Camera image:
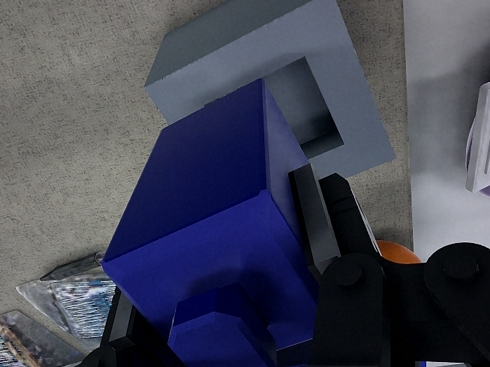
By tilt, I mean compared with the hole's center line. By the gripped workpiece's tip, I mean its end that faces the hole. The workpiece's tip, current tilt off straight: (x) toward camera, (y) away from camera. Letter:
y
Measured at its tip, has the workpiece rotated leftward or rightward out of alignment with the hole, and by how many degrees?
Rightward, 2°
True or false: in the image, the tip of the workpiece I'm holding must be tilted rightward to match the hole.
False
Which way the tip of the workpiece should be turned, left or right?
It should be turned to the left.
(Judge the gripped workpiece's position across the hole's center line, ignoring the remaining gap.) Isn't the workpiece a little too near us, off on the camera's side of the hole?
Yes
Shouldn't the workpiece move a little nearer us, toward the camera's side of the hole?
No
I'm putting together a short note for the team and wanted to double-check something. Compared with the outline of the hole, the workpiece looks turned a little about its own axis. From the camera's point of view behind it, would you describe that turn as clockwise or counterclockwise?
Counterclockwise
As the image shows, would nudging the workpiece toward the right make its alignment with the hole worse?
No
